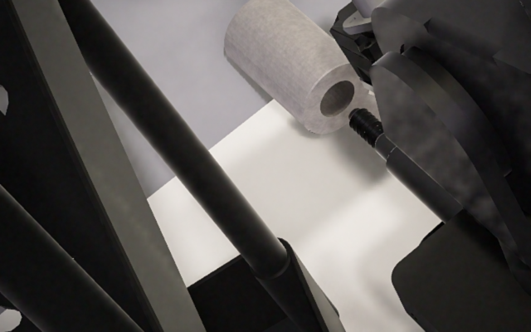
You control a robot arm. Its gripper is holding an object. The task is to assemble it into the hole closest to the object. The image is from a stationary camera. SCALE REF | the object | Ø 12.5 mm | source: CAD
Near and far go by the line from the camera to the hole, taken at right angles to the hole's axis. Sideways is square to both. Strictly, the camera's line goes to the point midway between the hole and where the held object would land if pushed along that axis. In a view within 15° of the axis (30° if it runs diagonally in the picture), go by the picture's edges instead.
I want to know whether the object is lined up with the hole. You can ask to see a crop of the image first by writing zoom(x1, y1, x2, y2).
zoom(280, 50, 430, 200)
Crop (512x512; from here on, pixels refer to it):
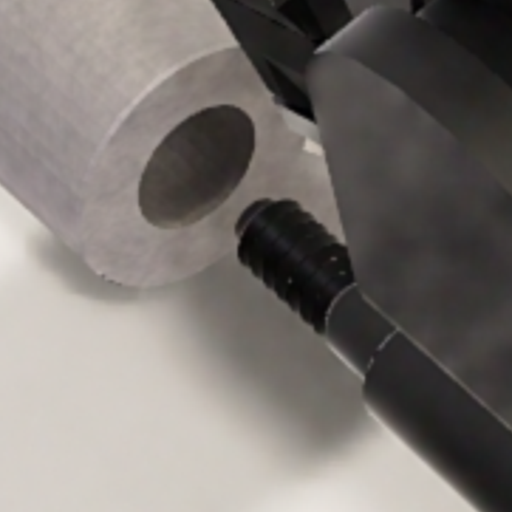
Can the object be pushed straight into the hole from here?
Yes. It's lined up and straight, so slide it straight in.
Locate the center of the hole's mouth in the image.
(197, 167)
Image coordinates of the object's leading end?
(256, 220)
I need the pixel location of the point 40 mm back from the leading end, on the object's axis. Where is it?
(509, 451)
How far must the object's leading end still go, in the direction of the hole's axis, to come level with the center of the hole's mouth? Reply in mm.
9.3 mm
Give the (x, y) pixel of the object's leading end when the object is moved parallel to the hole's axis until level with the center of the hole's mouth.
(199, 170)
